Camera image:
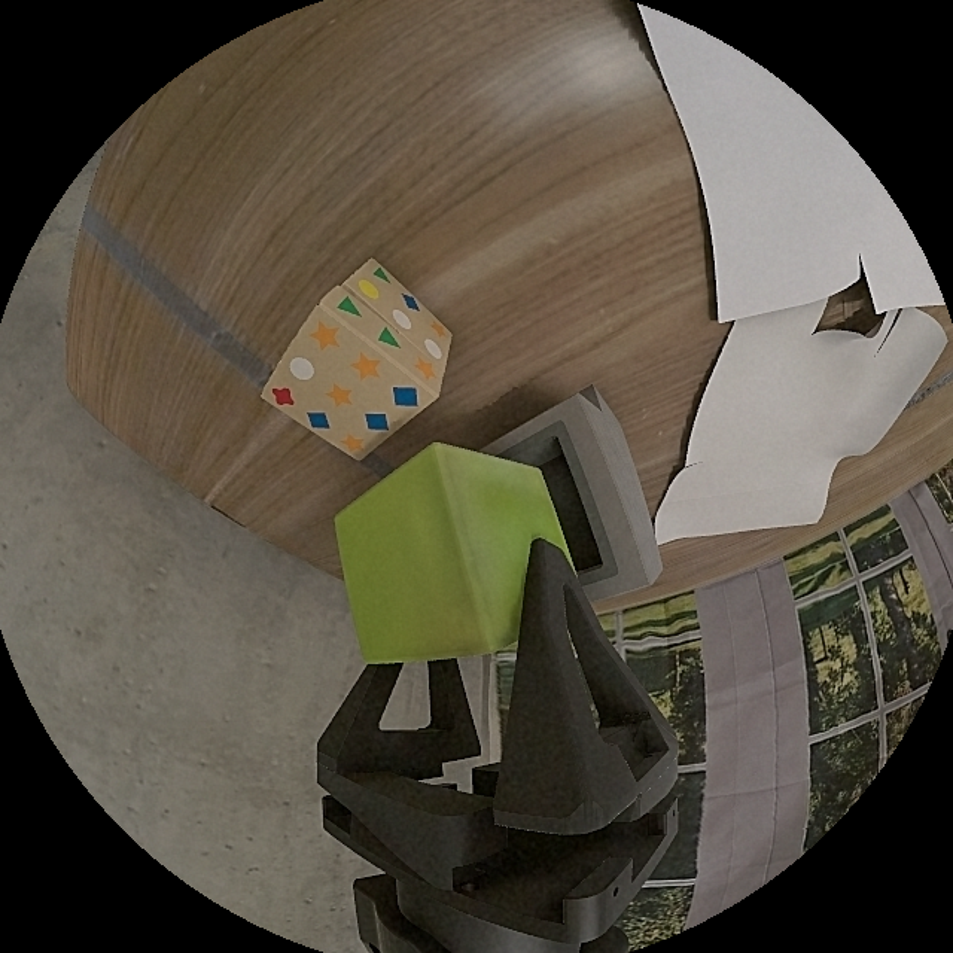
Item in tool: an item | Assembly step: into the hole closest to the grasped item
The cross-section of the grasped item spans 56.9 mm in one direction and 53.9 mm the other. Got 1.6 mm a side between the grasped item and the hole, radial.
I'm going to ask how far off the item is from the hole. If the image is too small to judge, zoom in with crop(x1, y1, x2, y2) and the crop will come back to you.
crop(350, 330, 740, 720)
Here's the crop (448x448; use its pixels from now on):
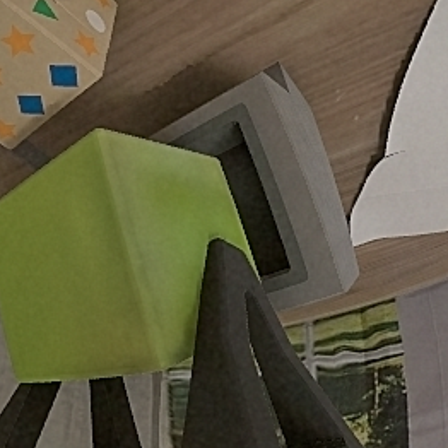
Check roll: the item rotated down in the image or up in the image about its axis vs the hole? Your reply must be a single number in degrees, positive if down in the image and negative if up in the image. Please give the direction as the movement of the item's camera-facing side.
-1.2
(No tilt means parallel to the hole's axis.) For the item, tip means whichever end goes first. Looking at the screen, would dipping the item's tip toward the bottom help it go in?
No
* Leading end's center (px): [176, 259]
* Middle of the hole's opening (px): [194, 221]
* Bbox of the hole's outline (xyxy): [118, 118, 292, 310]
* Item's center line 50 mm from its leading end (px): [67, 273]
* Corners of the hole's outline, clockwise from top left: [118, 182], [236, 118], [292, 271], [155, 310]
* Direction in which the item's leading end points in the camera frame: [0.62, 0.10, 0.78]
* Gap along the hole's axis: 12 mm
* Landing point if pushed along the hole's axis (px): [193, 256]
